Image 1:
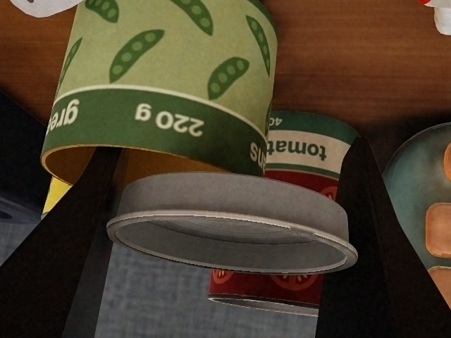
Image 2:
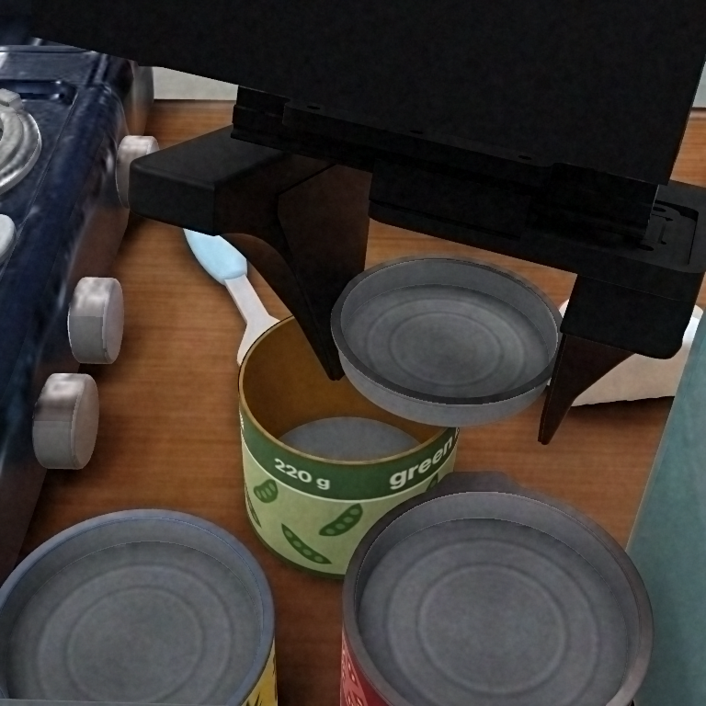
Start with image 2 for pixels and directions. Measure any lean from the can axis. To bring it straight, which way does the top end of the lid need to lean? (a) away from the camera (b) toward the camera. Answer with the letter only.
b
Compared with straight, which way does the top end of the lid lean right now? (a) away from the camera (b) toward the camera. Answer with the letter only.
a
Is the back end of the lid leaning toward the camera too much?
No
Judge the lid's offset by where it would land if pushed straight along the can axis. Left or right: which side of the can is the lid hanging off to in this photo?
right
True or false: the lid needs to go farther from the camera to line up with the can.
False
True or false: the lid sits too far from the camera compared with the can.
True
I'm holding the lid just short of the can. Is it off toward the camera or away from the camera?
It's off away from the camera.
